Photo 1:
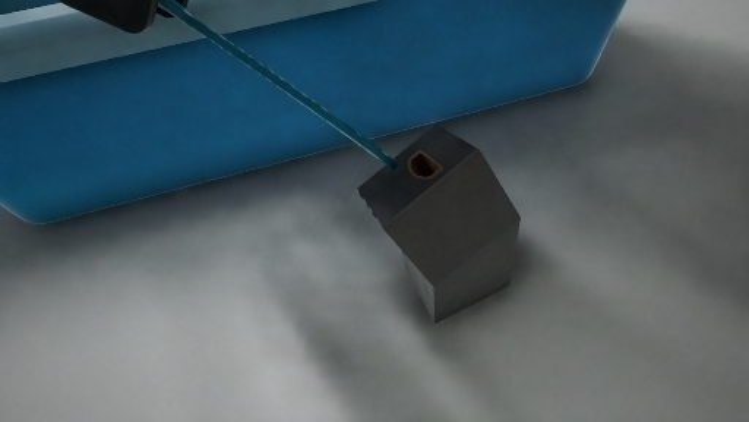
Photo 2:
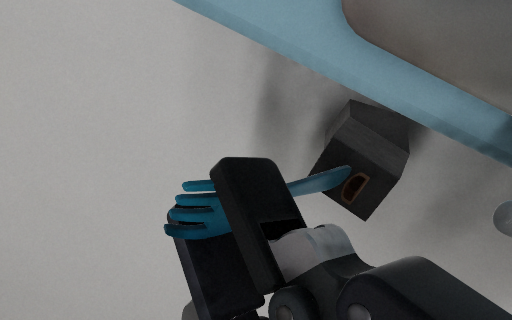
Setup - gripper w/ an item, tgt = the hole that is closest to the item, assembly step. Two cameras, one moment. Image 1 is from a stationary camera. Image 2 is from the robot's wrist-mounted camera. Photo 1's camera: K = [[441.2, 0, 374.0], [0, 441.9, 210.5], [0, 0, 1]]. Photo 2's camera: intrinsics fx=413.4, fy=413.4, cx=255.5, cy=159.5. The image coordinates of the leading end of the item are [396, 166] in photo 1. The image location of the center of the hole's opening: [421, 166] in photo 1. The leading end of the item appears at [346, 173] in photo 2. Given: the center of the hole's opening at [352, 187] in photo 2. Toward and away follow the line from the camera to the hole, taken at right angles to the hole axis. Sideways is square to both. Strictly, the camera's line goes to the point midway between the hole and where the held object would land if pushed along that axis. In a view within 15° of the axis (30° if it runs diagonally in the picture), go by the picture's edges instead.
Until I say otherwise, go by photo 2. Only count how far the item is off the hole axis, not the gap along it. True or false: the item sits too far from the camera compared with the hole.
False

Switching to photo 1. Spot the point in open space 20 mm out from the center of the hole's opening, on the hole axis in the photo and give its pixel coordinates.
[387, 118]

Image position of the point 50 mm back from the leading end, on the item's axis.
[259, 76]

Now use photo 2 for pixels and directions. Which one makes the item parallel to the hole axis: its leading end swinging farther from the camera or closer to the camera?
closer

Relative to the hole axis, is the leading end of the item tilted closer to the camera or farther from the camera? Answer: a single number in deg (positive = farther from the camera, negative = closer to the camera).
10

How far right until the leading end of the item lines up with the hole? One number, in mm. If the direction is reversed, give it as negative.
5.8

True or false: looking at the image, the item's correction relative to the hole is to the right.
True

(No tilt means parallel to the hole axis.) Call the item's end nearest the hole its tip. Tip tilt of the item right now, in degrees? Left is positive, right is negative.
-17°

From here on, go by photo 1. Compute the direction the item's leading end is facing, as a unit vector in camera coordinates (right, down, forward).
[0.81, 0.49, 0.33]

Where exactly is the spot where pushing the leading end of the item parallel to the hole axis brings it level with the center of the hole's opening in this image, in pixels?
[400, 172]

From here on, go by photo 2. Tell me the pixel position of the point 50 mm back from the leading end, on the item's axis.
[289, 186]

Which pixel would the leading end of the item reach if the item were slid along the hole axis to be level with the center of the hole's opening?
[348, 171]

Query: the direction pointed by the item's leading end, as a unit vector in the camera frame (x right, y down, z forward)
[0.61, -0.08, 0.79]

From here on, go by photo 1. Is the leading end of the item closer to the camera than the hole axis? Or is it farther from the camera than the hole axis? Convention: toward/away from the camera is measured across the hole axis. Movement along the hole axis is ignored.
farther
